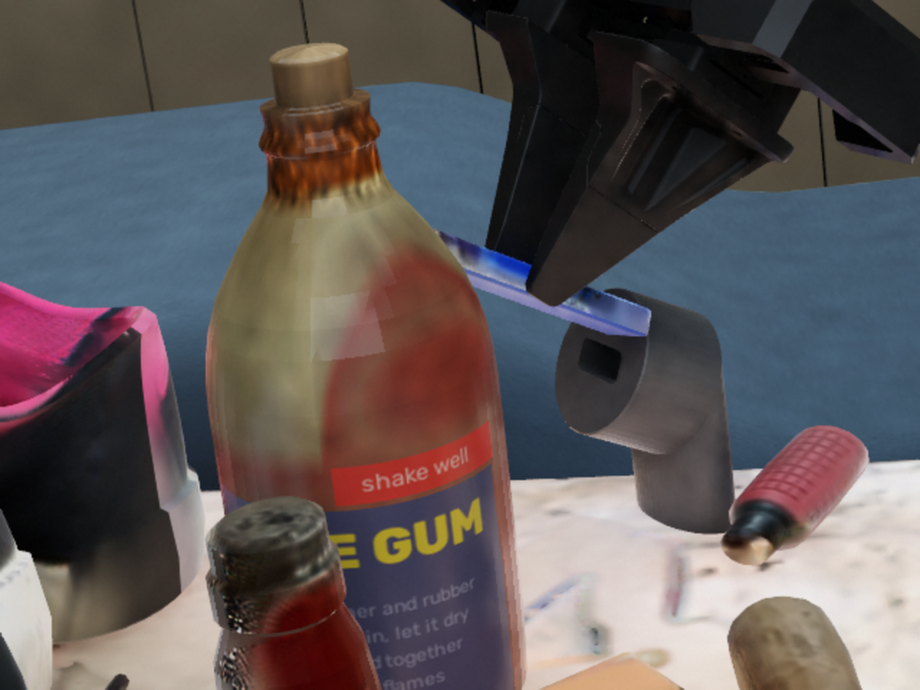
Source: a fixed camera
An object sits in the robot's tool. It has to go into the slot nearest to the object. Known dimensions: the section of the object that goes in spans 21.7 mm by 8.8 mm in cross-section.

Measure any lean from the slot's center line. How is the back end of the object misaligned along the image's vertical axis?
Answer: Tilted up
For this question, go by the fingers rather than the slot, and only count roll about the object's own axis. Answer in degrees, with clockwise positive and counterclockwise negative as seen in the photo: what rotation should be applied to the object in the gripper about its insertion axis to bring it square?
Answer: +11°
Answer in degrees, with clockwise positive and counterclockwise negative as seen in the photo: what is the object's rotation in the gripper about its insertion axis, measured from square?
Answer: -11°
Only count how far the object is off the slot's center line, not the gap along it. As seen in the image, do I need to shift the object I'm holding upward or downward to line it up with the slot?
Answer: downward
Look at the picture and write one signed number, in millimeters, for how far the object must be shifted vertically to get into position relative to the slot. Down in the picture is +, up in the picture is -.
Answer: +13.4 mm
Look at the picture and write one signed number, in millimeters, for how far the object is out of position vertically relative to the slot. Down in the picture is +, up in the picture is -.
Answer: -13.4 mm
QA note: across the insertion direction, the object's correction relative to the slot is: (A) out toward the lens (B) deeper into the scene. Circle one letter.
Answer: B
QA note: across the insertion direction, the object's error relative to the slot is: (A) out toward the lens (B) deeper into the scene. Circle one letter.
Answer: A
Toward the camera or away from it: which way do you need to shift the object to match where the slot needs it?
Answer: Away
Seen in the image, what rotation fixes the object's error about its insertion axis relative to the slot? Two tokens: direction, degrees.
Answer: clockwise 11
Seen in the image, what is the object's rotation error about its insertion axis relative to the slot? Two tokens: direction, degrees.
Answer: anticlockwise 11
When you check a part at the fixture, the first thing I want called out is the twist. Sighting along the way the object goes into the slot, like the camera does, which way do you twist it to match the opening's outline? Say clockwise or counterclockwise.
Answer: clockwise
